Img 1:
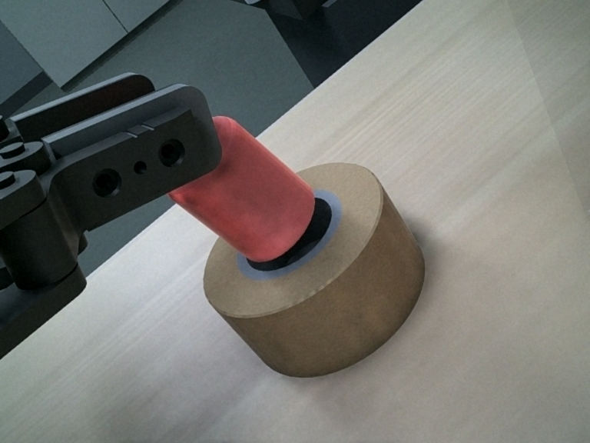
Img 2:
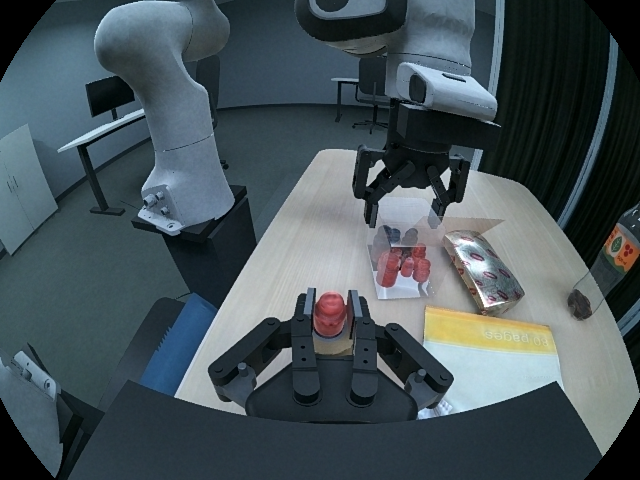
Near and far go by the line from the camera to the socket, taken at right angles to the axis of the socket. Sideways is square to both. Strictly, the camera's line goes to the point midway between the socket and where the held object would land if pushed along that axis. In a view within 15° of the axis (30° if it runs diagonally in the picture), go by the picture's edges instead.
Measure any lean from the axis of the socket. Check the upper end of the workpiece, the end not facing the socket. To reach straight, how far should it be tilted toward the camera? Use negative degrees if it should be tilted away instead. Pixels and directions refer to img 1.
-4°

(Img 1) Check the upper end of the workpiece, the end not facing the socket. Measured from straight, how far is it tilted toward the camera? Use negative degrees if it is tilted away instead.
4°

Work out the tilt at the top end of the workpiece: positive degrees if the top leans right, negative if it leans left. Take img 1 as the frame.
-11°

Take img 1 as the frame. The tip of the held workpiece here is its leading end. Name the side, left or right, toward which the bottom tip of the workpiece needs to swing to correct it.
left
